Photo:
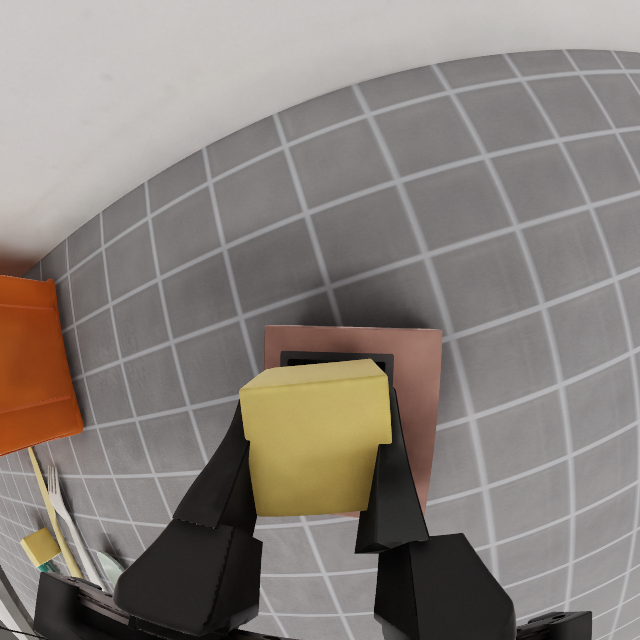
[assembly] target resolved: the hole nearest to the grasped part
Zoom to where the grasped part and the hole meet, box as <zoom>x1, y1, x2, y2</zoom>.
<zoom>220, 320, 400, 500</zoom>
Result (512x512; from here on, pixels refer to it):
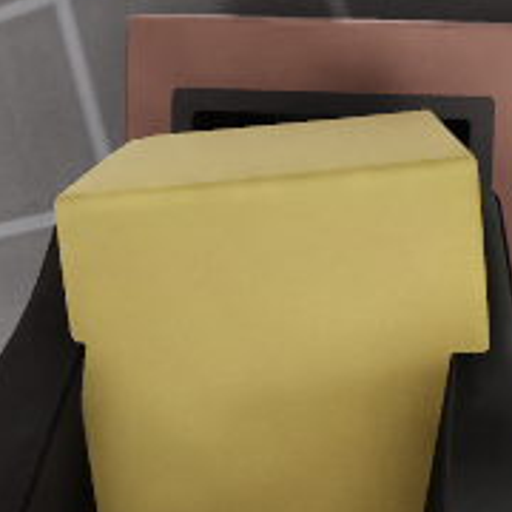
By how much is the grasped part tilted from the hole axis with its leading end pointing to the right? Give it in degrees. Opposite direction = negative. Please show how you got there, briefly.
Leading end at (293, 268)
30 mm back along its center line: (280, 362)
If it were straight, that would be at (211, 355)
The difference has a component of 67.3 px to the right
At about 11.19 px/mm, that's 67.3 / 11.19 = 6.0 mm
Its tail end leans asin(6.0 / 30) = 12° that way, so its leading end points to the left
Answer: -12
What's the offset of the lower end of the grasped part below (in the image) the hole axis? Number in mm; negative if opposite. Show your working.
Leading end at (293, 268), hole at (322, 254)
Gap along the axis ≈ 8.9 mm
Pushed straight in, it lands at (310, 250)
Its miss has a component of 2.7 px toward the top of the picture
Scale that way ≈ 7.66 px/mm
Offset = 2.7 / 7.66 = 0.4 mm
Answer: -0.4
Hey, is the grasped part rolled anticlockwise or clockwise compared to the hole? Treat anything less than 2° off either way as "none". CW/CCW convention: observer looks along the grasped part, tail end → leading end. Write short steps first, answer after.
Across its leading end, its midline runs from (147, 277) to (441, 256)
Matched to the hole, that would run from (147, 261) to (441, 271)
So it's rolled about 6° anticlockwise
Answer: anticlockwise
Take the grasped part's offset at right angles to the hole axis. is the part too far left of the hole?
yes
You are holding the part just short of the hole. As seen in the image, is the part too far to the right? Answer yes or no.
No
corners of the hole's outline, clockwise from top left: (191, 106), (472, 120), (455, 396), (188, 368)
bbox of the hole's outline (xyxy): [188, 106, 472, 396]
